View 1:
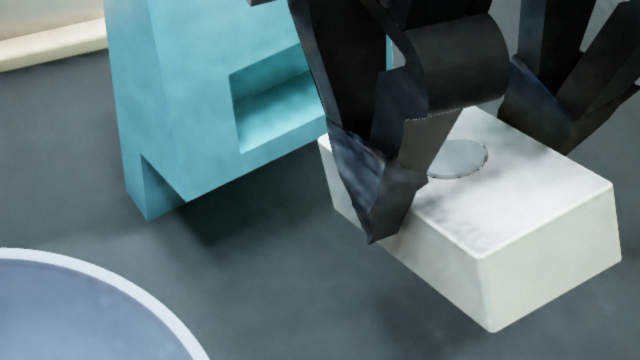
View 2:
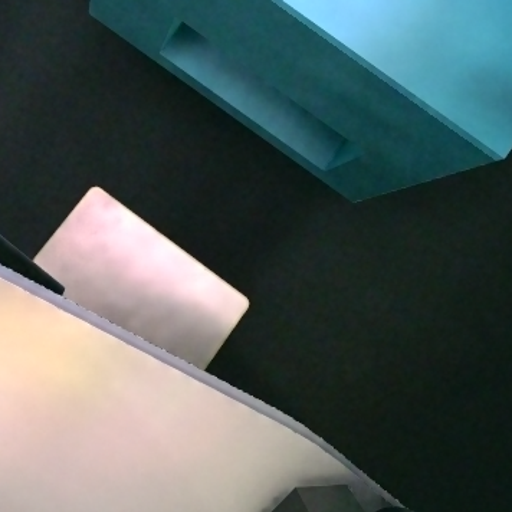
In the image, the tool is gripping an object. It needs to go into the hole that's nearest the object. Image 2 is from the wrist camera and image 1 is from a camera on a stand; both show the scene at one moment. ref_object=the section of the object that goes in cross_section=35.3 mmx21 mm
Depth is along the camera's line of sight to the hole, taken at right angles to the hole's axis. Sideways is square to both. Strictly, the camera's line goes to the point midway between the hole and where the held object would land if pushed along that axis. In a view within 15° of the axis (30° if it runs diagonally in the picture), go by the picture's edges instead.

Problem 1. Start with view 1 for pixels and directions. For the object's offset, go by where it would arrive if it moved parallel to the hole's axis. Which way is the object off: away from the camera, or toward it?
away
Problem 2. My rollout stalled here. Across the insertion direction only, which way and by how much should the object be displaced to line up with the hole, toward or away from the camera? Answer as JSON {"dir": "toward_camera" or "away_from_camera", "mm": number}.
{"dir": "toward_camera", "mm": 1.6}
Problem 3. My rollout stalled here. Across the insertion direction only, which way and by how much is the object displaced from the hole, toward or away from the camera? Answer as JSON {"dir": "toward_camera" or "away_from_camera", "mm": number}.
{"dir": "away_from_camera", "mm": 1.6}
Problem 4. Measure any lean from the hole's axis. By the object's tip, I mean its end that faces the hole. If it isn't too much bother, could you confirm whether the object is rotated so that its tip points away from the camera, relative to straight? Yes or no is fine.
Yes
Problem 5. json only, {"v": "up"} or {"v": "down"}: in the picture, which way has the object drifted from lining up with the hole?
{"v": "up"}
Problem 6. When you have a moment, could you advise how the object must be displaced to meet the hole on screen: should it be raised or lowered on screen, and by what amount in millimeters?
Lowered, 2.3 mm
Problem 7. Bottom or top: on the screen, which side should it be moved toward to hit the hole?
bottom
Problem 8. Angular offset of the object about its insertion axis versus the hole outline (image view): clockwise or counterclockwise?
counterclockwise
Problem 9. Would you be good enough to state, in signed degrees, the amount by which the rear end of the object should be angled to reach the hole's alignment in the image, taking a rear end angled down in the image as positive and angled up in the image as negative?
+4°
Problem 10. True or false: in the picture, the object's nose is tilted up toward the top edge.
False
